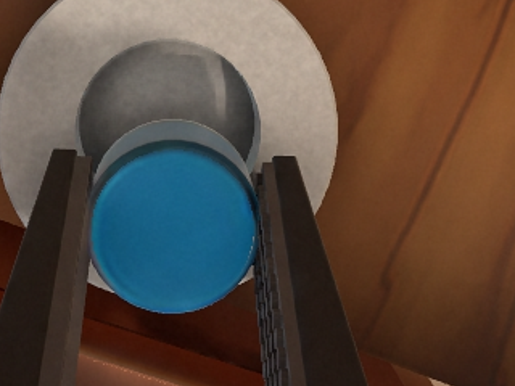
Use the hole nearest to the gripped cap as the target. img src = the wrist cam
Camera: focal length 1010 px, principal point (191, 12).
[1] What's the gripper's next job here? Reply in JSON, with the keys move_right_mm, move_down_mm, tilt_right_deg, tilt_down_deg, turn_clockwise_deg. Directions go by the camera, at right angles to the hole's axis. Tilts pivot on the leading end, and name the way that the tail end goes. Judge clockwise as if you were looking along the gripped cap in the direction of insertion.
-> {"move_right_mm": -0.7, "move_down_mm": -12.8, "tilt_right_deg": 1, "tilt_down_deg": -4, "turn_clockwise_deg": 0}
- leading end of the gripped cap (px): (172, 198)
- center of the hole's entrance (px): (168, 131)
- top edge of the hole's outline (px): (168, 38)
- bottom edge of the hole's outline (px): (168, 224)
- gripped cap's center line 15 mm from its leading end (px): (172, 220)
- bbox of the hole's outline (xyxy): [75, 39, 260, 224]
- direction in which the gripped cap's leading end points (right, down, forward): [-0.02, -0.09, 1.00]
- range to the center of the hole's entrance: 20.7 cm
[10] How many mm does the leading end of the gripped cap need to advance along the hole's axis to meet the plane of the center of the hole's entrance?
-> Hard to tell when looking along the axis: probably 0 to 10 mm. A look from the side would help.
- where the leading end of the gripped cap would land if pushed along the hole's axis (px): (171, 194)
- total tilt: 4°
